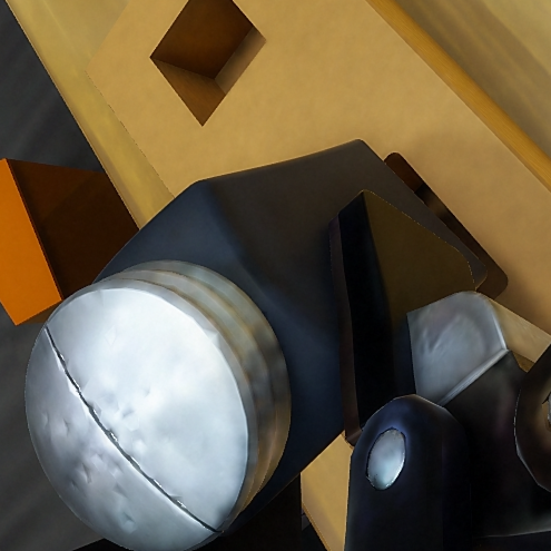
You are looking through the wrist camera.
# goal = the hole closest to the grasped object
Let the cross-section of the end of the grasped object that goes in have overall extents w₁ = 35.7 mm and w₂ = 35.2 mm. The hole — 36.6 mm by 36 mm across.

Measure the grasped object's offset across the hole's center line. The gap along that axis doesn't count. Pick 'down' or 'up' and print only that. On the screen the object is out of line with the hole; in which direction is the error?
up
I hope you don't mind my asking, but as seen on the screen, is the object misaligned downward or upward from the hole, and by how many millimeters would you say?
Upward, 2.3 mm
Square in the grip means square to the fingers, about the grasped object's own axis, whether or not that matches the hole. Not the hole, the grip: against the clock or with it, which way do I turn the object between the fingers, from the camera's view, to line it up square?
with
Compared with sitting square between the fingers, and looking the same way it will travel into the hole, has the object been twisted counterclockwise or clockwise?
counterclockwise
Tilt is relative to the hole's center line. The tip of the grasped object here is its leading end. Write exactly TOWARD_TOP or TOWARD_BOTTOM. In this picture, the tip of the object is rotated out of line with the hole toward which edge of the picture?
TOWARD_TOP
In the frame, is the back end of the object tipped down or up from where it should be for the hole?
down
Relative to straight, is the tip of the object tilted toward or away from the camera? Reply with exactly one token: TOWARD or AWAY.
AWAY
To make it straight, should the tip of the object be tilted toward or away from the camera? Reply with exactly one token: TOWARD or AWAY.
TOWARD
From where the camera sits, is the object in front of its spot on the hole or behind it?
behind
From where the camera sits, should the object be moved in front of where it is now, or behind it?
in front
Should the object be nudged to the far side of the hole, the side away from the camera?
No
